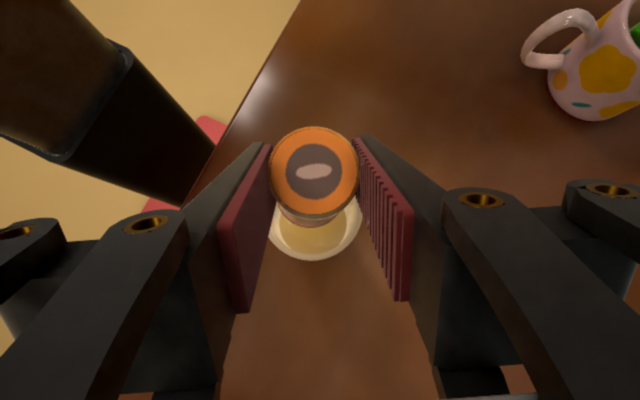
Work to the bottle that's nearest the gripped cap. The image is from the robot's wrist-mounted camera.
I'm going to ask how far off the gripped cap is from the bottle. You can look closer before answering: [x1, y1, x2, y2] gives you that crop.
[220, 90, 390, 260]
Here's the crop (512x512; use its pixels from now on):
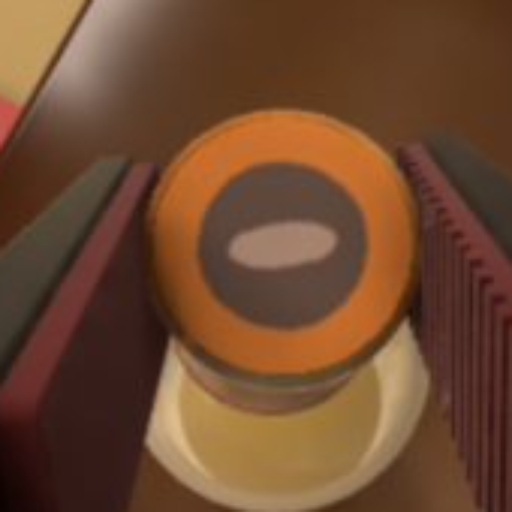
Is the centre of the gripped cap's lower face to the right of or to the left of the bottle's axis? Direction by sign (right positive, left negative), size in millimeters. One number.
2
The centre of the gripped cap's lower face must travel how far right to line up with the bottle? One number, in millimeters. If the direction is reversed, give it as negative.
-2
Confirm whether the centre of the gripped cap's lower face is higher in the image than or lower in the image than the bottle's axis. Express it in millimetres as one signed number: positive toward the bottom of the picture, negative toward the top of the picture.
2
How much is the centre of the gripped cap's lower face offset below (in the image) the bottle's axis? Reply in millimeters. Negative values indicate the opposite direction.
2
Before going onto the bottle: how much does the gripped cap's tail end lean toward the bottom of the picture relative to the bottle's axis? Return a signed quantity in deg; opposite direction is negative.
5
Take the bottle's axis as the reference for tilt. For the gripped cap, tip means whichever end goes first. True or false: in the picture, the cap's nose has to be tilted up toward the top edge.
False
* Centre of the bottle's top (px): x=271, y=305
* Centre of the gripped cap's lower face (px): x=285, y=264
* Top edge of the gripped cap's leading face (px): x=285, y=138
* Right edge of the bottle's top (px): x=374, y=305
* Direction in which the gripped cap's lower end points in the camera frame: [0.00, 0.09, 1.00]
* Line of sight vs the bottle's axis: 12 degrees
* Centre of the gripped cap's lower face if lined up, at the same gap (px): x=267, y=250
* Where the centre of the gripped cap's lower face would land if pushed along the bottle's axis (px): x=285, y=315
